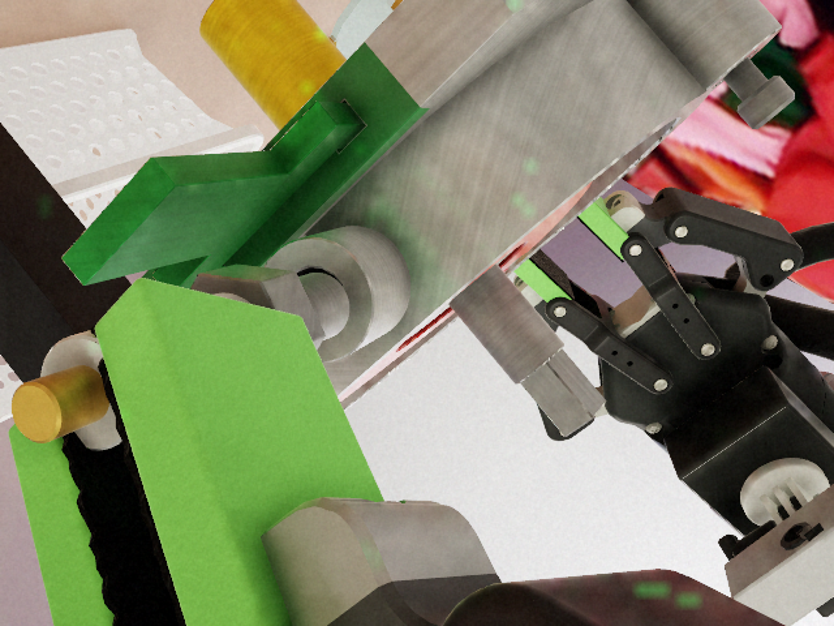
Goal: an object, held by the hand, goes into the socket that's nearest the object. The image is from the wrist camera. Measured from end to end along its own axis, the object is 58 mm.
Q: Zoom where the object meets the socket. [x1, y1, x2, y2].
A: [250, 200, 440, 390]
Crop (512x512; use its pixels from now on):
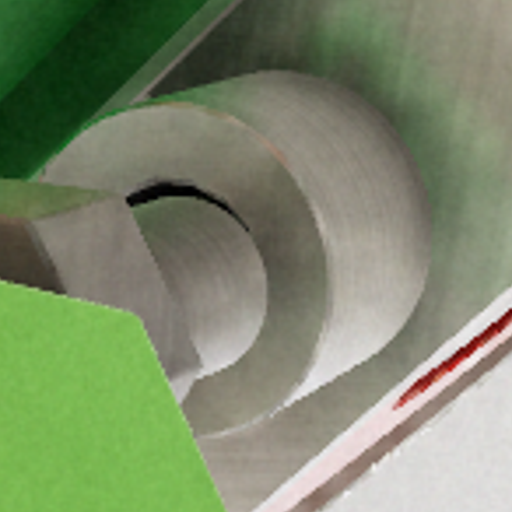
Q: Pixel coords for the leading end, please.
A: [189, 284]
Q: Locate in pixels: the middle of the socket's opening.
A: [172, 272]
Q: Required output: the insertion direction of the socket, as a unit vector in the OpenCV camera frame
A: [0.33, -0.17, 0.93]
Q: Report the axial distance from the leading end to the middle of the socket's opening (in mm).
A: 5.4
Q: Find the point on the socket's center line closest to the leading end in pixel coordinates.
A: [131, 287]
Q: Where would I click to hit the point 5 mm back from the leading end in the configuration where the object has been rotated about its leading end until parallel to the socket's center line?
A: [149, 298]
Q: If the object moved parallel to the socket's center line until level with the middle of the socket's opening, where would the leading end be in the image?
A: [229, 268]
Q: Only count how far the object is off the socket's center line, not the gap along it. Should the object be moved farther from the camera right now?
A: Yes
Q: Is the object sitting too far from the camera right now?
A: No
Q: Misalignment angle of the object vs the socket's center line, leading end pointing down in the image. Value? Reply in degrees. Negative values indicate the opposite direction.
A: -0.1
